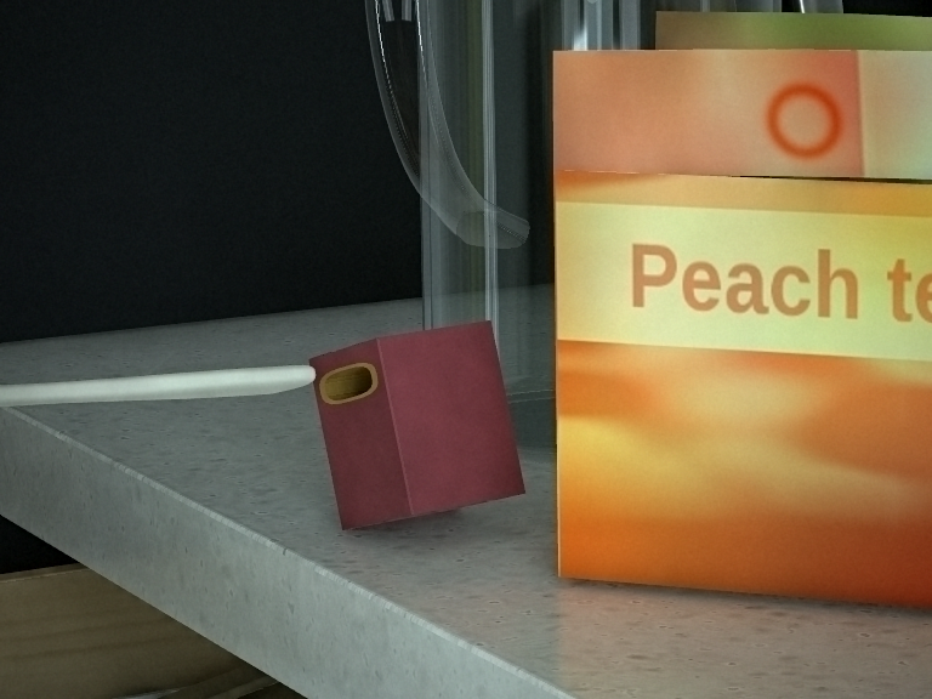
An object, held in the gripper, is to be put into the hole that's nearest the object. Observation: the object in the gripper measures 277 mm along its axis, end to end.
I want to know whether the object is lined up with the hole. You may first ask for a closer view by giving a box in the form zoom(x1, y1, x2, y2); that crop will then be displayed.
zoom(80, 220, 490, 630)
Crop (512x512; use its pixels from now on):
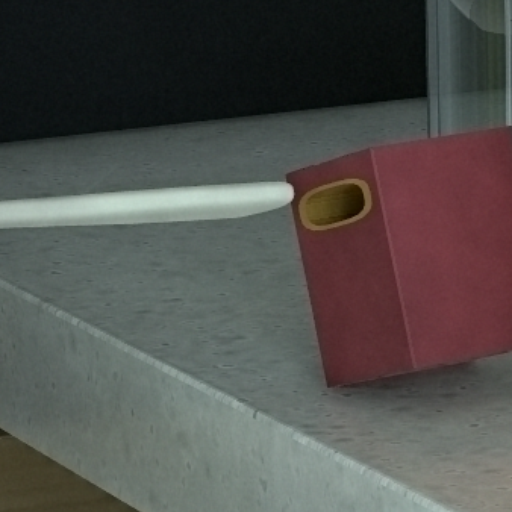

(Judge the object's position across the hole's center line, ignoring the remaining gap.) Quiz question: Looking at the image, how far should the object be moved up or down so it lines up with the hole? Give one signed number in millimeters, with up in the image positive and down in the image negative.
-3.5 mm

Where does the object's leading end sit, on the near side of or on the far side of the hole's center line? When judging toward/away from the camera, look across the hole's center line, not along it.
near side

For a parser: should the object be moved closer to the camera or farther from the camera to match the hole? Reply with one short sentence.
It should be moved farther from the camera.

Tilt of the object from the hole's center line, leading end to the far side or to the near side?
far side

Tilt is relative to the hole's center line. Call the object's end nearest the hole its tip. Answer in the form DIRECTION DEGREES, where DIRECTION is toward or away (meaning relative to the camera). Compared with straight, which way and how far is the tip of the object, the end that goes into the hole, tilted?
away 14

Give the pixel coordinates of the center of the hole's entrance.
(334, 204)

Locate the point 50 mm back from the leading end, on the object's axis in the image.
(95, 209)

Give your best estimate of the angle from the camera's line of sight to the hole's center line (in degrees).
57°

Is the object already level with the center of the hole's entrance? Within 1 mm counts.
no

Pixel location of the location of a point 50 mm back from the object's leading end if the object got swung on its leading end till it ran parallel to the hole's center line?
(63, 231)

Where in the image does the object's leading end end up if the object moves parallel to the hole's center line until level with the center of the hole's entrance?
(335, 188)

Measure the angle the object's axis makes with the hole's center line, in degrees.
15°
